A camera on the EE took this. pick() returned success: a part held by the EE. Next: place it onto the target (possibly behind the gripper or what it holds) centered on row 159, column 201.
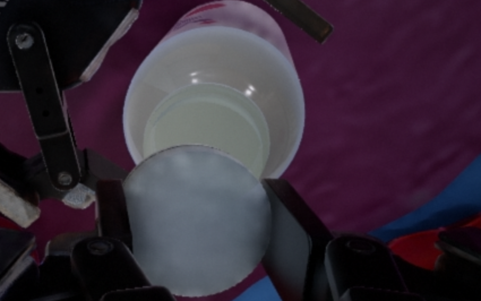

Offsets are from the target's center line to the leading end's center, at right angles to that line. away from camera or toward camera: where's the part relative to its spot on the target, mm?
away from camera, 8 mm

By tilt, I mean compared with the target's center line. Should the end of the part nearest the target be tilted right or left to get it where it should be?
right

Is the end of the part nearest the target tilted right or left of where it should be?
left

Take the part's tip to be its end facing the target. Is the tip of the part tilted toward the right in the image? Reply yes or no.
no

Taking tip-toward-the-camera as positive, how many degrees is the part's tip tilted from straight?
-7 degrees

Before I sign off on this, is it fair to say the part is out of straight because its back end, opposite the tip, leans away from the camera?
No

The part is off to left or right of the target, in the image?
Left

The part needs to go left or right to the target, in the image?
Right
